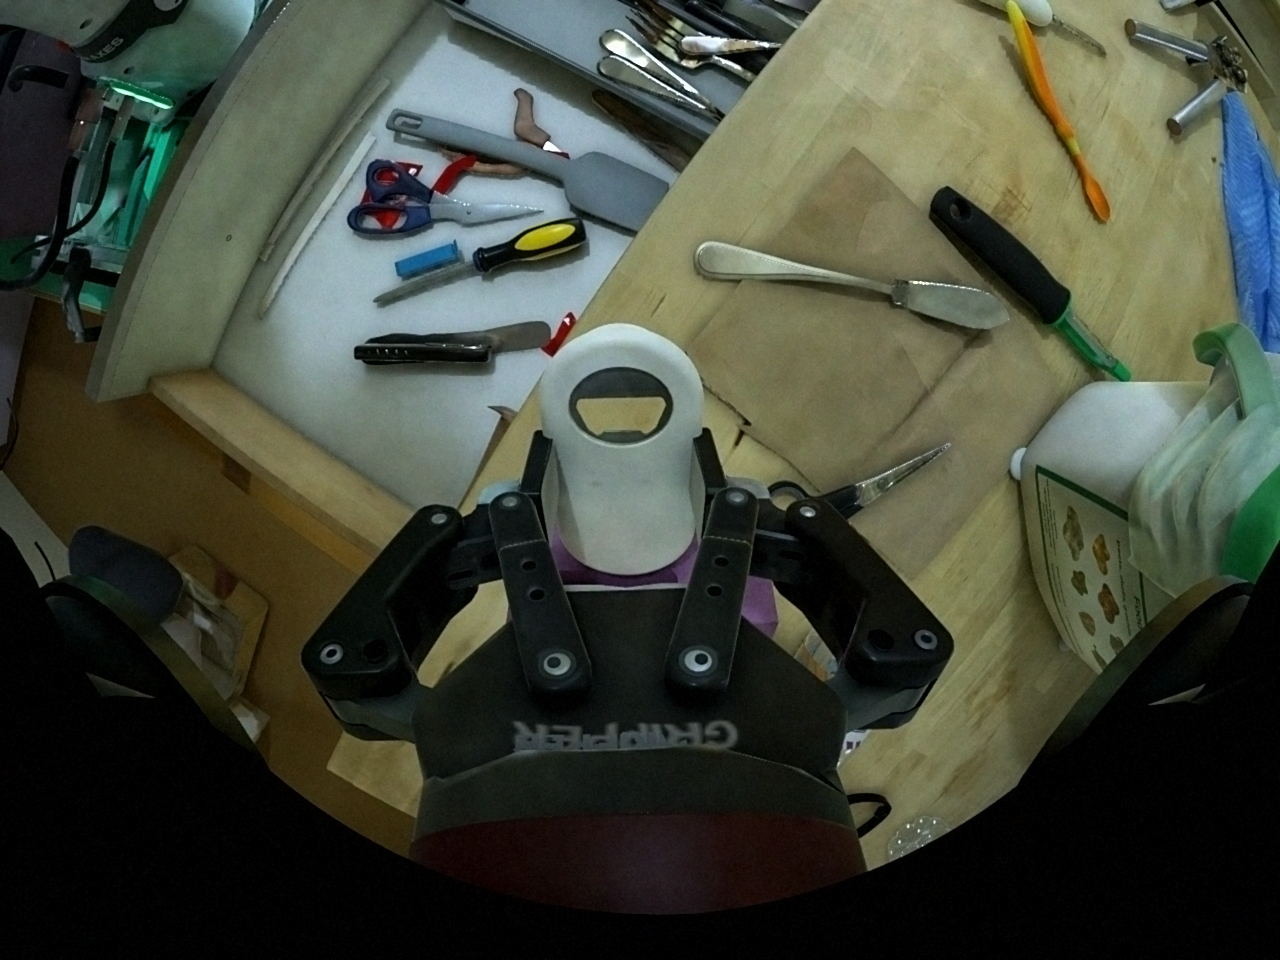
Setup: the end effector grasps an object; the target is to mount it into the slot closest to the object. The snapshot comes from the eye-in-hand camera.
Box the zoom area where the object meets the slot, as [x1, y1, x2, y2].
[430, 230, 800, 600]
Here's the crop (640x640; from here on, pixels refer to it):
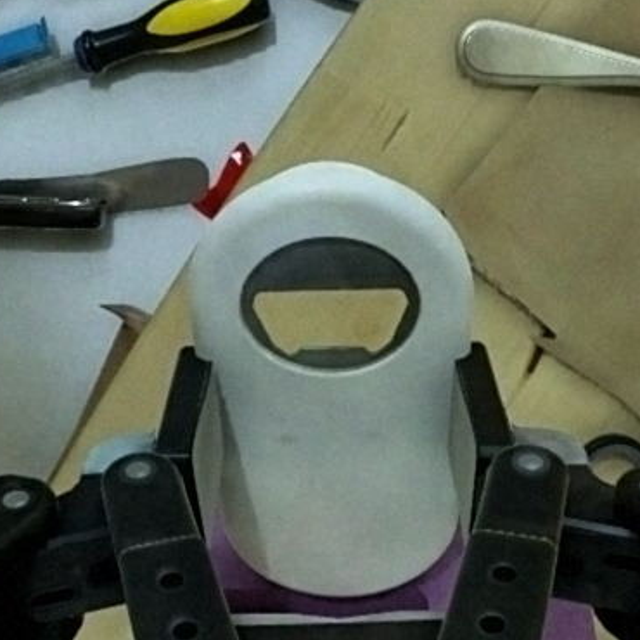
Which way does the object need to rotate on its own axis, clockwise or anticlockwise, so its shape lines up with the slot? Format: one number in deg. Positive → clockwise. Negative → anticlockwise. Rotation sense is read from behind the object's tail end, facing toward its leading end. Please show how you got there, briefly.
Across its leading end, its midline runs from [306, 589] to [380, 588]
Matched to the slot, that would run from [306, 589] to [380, 588]
So it's rolled about 0°
=> 0
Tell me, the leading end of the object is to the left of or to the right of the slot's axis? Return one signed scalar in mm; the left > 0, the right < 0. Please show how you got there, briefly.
Leading end at [343, 588], slot at [313, 609]
Gap along the axis ≈ 0.4 mm
Pushed straight in, it lands at [343, 589]
Its miss has a component of 31.7 px to the right
Scale that way ≈ 4.36 px/mm
Offset = 31.7 / 4.36 = 7.3 mm
=> -7.3
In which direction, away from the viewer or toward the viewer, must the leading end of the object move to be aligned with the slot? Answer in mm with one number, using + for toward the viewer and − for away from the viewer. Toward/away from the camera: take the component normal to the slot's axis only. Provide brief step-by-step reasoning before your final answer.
Leading end at [343, 588], slot at [313, 609]
Gap along the axis ≈ 0.4 mm
Pushed straight in, it lands at [343, 589]
Its miss has a component of 17.2 px away from the viewer
Scale that way ≈ 3.61 px/mm
Offset = 17.2 / 3.61 = 4.8 mm
=> 4.8
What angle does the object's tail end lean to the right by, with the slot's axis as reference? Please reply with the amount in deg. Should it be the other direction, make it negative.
0
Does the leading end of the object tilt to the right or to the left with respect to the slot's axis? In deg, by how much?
0°
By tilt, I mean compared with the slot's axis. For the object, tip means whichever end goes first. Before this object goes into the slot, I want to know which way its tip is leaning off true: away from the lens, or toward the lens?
Toward the lens
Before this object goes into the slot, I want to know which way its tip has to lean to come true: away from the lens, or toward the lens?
Away from the lens
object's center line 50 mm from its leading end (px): [335, 426]
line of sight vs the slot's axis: 33°
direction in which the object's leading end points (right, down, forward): [0.02, 0.74, 0.67]
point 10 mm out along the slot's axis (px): [310, 584]
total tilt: 5°
